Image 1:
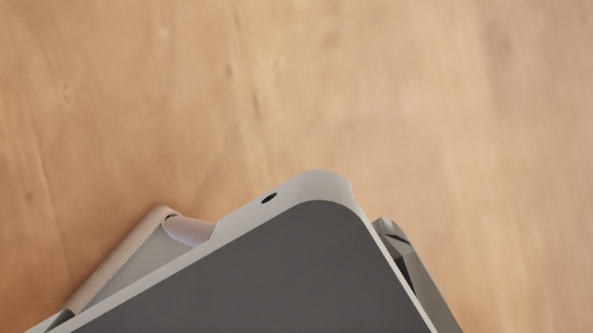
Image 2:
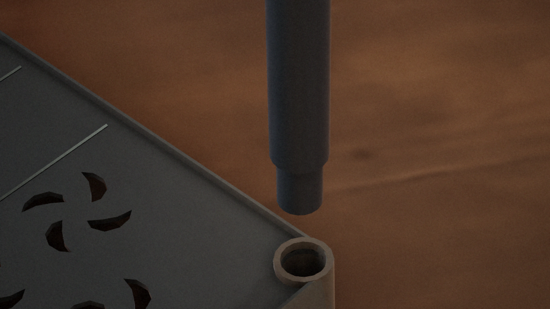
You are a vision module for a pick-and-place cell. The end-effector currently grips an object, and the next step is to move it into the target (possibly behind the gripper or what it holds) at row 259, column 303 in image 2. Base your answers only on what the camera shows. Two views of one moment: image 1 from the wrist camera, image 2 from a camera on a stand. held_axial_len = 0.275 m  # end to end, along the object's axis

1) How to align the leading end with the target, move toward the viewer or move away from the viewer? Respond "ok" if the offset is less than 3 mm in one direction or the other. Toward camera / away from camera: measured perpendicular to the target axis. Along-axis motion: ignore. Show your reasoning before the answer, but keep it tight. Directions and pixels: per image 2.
Leading end at [299, 197], target at [303, 259]
Gap along the axis ≈ 20.2 mm
Pushed straight in, it lands at [301, 248]
Its miss has a component of 10.4 px away from the viewer
Scale that way ≈ 2.69 px/mm
Offset = 10.4 / 2.69 = 3.9 mm
=> toward
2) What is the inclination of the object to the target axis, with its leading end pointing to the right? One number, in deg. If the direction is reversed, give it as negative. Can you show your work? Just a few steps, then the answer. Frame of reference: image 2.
Leading end at [299, 197]
50 mm back along its center line: [298, 62]
If it were straight, that would be at [295, 57]
The difference has a component of 3.3 px to the right
At about 4.05 px/mm, that's 3.3 / 4.05 = 0.8 mm
Its tail end leans asin(0.8 / 50) = 1° that way, so its leading end points to the left
=> -1
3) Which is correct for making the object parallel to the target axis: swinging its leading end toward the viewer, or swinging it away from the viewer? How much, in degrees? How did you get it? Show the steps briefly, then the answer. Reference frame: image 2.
Leading end at [299, 197]
50 mm back along its center line: [298, 62]
If it were straight, that would be at [295, 57]
The difference has a component of 4.7 px toward the viewer
At about 2.67 px/mm, that's 4.7 / 2.67 = 1.8 mm
Its tail end leans asin(1.8 / 50) = 2° that way, so its leading end points away from the viewer
=> toward, 2°
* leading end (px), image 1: [172, 225]
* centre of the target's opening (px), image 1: [173, 222]
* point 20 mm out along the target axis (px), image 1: [178, 224]
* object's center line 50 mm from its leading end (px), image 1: [188, 230]
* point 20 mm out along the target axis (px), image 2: [302, 208]
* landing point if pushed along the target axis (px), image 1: [168, 223]
